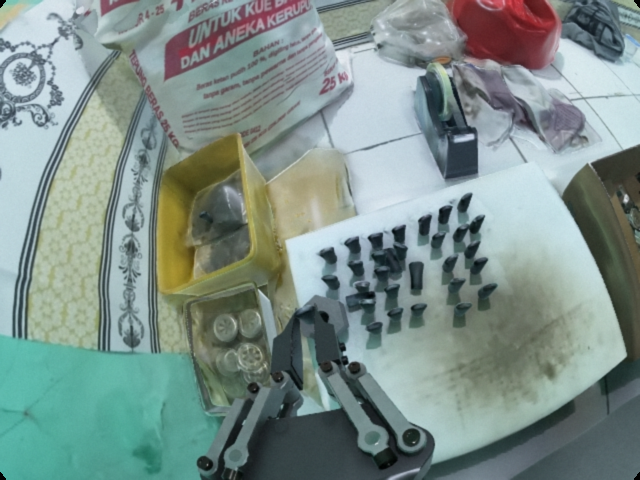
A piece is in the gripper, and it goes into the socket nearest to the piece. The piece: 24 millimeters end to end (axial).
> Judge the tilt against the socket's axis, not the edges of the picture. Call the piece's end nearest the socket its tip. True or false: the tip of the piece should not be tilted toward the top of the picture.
False
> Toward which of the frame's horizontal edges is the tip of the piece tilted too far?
Toward the bottom edge
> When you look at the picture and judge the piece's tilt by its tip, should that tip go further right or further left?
The tip should go further right.
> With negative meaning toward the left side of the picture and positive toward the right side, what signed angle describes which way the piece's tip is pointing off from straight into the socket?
-4.7°
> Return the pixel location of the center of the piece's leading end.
[310, 317]
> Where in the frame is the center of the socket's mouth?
[320, 318]
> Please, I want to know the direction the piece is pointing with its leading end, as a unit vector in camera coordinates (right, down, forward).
[0.16, 0.44, 0.88]
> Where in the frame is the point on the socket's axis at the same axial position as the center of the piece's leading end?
[312, 316]
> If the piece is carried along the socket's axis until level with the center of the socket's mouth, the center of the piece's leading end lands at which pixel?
[318, 319]
